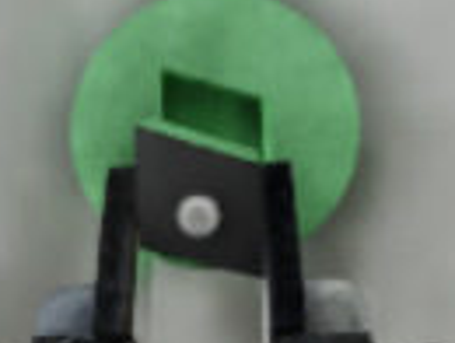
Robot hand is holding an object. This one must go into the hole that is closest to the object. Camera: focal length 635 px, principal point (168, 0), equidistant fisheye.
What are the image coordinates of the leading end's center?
(206, 183)
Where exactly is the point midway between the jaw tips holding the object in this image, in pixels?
(204, 188)
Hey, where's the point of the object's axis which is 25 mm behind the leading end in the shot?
(201, 205)
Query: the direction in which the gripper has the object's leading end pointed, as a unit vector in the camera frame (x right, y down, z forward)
[0.10, 0.12, 0.99]
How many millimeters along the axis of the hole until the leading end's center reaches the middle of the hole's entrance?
Unclear from nearly end-on: about 0 to 15 mm. A side view would help.
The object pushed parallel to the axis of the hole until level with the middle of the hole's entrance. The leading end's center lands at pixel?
(205, 172)
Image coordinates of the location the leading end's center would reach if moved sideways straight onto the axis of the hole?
(219, 146)
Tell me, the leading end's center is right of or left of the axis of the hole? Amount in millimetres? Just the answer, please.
Left, 2.8 mm
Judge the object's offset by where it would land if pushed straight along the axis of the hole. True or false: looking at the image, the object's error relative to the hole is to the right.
False
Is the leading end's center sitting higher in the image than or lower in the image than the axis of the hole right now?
Lower
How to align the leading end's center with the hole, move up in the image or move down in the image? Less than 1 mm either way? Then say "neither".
Up
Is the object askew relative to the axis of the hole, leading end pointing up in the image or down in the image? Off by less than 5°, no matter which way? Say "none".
Down
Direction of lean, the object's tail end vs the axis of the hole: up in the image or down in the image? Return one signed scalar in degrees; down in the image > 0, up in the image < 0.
-8
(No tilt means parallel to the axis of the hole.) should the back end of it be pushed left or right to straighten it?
right
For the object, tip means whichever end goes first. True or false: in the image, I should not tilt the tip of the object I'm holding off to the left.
False
